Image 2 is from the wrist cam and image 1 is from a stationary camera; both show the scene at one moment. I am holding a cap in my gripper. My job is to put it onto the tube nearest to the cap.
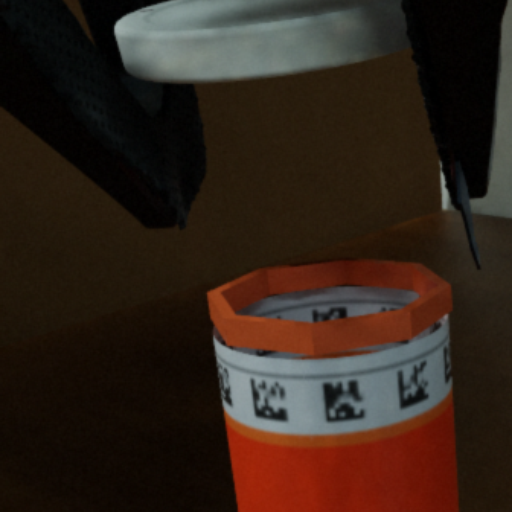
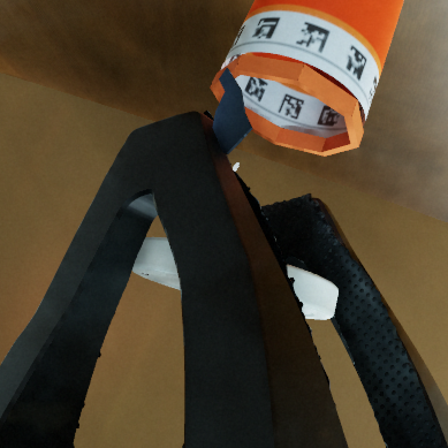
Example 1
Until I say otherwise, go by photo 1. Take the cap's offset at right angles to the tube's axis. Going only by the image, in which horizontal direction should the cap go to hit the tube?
Rightward
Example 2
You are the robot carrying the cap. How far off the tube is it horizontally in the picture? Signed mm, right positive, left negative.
-2 mm
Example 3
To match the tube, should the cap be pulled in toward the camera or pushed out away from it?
Pushed out
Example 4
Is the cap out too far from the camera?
No
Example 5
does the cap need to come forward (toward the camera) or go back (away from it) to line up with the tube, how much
back, 1 mm
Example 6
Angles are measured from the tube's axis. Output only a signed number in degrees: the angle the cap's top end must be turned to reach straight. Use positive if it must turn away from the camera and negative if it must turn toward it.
5
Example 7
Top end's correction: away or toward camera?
away
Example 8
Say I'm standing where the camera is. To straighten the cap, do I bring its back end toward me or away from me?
Away
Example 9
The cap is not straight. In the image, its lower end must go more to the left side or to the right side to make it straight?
left
